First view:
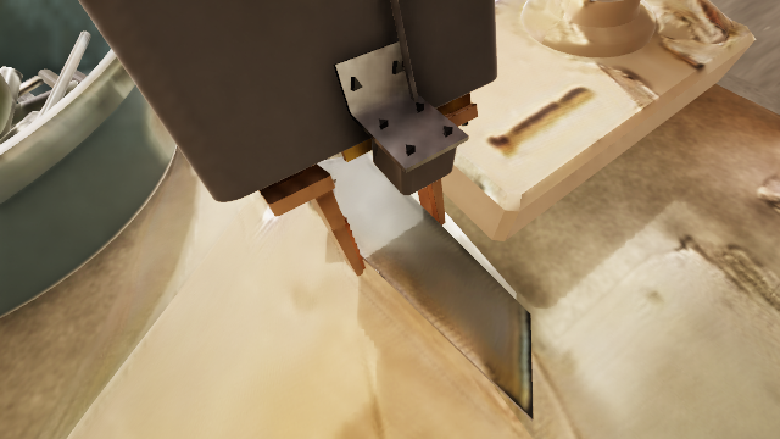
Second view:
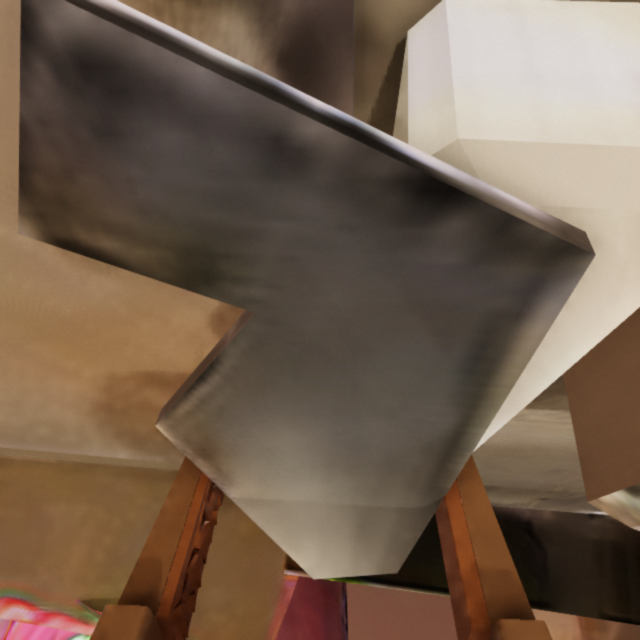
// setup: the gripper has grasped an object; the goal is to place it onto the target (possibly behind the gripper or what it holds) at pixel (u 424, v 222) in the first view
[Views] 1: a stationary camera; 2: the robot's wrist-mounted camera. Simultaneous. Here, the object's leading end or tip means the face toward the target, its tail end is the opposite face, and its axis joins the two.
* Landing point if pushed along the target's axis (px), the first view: (399, 258)
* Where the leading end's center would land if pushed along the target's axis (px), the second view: (324, 425)
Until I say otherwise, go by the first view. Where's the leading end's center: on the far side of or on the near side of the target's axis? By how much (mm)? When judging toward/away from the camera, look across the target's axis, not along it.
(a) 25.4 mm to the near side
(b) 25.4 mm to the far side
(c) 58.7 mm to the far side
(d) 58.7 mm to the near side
a
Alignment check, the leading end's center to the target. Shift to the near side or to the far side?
Far side
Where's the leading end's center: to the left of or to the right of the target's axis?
Left
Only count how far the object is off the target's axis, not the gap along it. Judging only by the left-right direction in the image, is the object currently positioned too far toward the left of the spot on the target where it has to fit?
Yes
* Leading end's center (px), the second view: (317, 494)
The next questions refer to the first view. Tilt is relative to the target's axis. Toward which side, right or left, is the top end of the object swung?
left
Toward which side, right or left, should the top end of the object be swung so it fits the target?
right
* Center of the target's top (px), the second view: (442, 419)
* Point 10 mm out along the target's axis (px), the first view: (424, 213)
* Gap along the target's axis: 16.2 mm
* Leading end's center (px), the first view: (398, 245)
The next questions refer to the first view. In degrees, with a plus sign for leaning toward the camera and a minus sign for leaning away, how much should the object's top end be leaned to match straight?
+8°
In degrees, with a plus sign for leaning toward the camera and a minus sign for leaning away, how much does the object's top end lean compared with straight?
-8°
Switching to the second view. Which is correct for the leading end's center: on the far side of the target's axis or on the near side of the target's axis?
Far side
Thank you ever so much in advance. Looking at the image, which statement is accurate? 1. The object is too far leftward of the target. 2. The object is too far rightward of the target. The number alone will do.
1
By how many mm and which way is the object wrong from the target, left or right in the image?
27.8 mm left
